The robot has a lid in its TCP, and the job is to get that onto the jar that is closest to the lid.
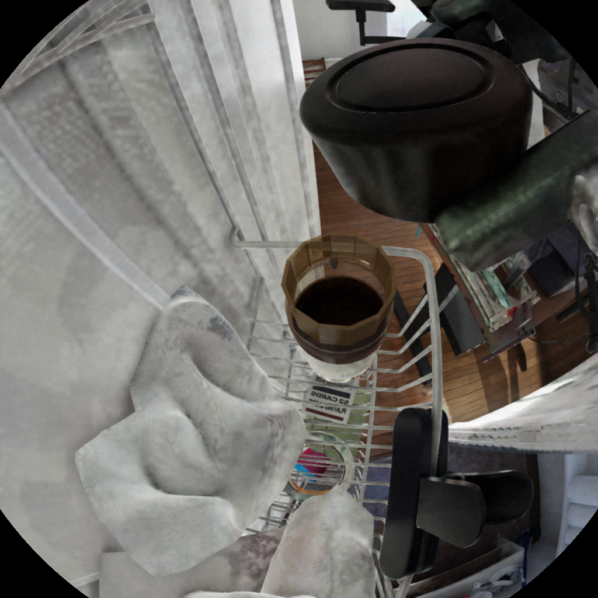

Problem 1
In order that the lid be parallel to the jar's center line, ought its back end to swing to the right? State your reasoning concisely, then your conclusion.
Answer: Lower end at [426, 145]
10 mm back along its center line: [418, 109]
If it were straight, that would be at [432, 106]
The difference has a component of 15.6 px to the left
At about 4.88 px/mm, that's 15.6 / 4.88 = 3.2 mm
Its back end leans asin(3.2 / 10) = 19° that way, so its lower end points to the right
Final answer: Yes

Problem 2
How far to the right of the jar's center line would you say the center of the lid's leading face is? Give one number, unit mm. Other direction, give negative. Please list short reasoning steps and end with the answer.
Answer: Lower end at [426, 145], jar at [339, 275]
Gap along the axis ≈ 43.0 mm
Pushed straight on, it lands at [398, 256]
Its miss has a component of 55.1 px to the right
Scale that way ≈ 2.95 px/mm
Offset = 55.1 / 2.95 = 18.7 mm
Final answer: 18.7

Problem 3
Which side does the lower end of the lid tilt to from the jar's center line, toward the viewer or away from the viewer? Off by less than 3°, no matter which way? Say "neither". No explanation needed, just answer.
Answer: Away

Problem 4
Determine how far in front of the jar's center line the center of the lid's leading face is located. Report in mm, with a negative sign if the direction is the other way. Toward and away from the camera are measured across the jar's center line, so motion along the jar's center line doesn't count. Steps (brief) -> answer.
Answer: Lower end at [426, 145], jar at [339, 275]
Gap along the axis ≈ 43.0 mm
Pushed straight on, it lands at [398, 256]
Its miss has a component of 29.2 px away from the viewer
Scale that way ≈ 2.43 px/mm
Offset = 29.2 / 2.43 = 12.0 mm
Final answer: -12.0

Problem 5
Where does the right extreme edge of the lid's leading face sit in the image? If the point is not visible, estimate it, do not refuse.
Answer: [519, 148]

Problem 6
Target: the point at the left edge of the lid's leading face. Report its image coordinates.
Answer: [337, 154]

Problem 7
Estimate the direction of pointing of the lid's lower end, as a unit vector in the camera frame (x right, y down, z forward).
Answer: [0.49, 0.29, 0.82]

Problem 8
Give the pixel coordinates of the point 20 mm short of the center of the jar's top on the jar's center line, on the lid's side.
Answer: [338, 234]

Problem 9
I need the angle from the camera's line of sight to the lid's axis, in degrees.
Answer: 50
